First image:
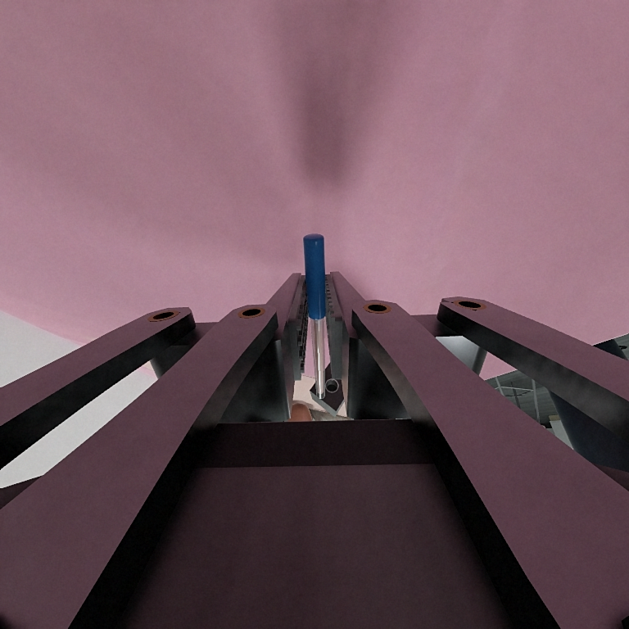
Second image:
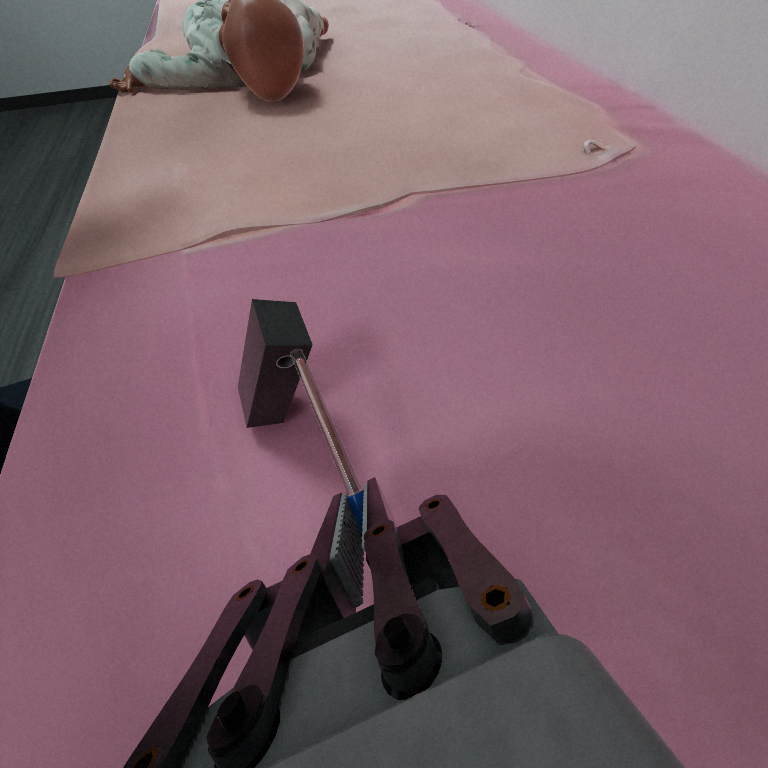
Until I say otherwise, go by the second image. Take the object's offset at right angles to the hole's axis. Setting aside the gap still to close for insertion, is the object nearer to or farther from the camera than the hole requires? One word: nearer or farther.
nearer
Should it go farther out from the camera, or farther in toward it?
Farther out from the camera, 10.0 mm.
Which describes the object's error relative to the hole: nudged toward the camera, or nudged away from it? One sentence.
It's nudged toward the camera.
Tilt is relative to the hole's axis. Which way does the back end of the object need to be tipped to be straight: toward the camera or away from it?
The back end needs to be tipped toward the camera.
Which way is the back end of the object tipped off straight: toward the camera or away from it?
The back end is tipped away from the camera.
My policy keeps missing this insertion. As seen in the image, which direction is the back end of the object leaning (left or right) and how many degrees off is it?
Right, 4 degrees
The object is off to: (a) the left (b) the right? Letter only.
b
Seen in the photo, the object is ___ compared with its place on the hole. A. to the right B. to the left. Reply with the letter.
A
